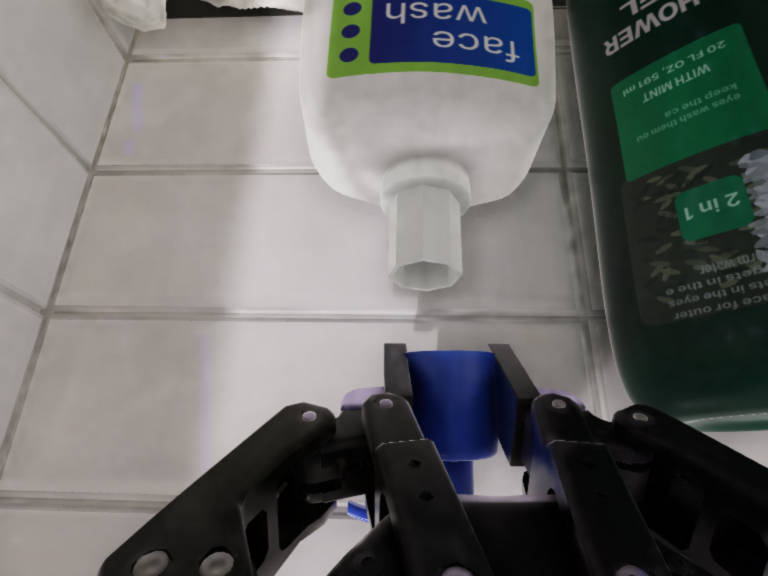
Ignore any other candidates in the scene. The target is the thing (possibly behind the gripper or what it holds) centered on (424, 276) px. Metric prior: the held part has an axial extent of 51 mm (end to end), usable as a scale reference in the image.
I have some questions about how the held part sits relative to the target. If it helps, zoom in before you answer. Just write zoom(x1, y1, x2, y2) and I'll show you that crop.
zoom(290, 200, 600, 510)
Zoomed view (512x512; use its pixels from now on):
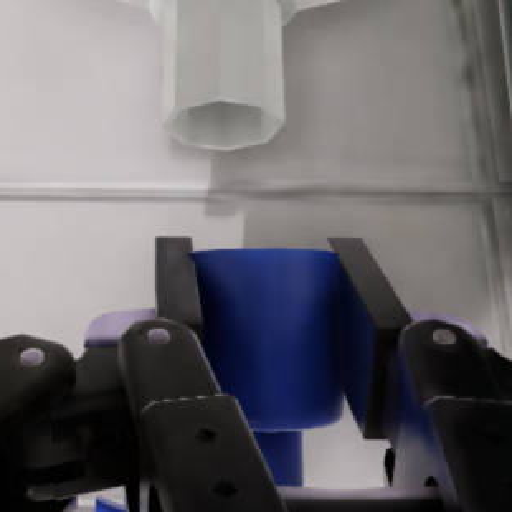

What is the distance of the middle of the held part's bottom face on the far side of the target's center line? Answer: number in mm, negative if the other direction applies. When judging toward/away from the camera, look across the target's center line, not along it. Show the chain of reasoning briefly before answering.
Leading end at (260, 253), target at (222, 125)
Gap along the axis ≈ 26.4 mm
Pushed straight on, it lands at (257, 131)
Its miss has a component of 5.8 px away from the camera
Scale that way ≈ 2.1 px/mm
Offset = 5.8 / 2.1 = 2.8 mm
Answer: 2.8

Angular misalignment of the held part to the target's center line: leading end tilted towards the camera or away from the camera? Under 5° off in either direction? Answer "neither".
Towards

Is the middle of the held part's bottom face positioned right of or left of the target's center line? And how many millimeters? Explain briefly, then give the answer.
Leading end at (260, 253), target at (222, 125)
Gap along the axis ≈ 26.4 mm
Pushed straight on, it lands at (257, 131)
Its miss has a component of 35.0 px right
Scale that way ≈ 4.89 px/mm
Offset = 35.0 / 4.89 = 7.2 mm
Answer: Right, 7.2 mm

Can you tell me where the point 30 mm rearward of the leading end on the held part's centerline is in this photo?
(264, 414)

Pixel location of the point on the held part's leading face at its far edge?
(259, 258)

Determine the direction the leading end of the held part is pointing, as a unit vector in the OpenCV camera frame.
[0.00, -0.98, 0.19]

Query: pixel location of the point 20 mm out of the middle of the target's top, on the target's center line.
(223, 218)
